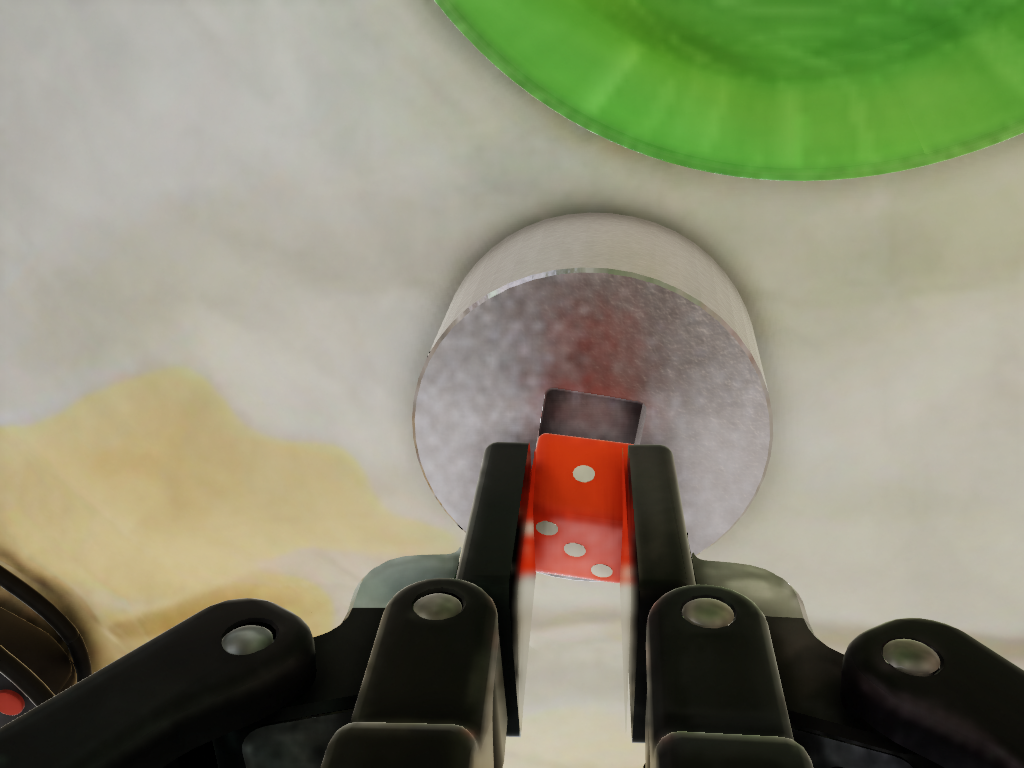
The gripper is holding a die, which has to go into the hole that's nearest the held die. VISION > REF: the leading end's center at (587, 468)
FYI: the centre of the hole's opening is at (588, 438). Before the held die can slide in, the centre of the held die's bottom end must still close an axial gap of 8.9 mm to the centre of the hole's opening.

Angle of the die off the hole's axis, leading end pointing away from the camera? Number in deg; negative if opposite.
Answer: -17
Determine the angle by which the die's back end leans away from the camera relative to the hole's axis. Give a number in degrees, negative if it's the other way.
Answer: 17
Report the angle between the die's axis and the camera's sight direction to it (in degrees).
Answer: 49°
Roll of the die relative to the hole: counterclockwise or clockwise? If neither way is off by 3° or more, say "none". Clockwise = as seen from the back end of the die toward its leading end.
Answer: Counterclockwise
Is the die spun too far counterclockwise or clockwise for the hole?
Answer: Counterclockwise
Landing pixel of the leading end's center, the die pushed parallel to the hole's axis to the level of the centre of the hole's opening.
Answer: (590, 439)
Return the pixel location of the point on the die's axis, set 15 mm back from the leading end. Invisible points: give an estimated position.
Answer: (575, 546)
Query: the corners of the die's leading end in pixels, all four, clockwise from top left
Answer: (539, 428), (642, 441), (633, 507), (537, 494)
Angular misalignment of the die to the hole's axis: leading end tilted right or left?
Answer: Right
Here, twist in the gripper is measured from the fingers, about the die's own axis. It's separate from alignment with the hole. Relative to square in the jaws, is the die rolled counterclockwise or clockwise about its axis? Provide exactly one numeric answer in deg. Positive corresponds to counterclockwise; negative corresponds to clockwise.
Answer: -2
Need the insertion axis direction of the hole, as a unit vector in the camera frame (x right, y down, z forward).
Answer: [0.11, -0.45, 0.89]
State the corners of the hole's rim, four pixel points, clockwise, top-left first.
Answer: (545, 385), (648, 402), (630, 489), (531, 473)
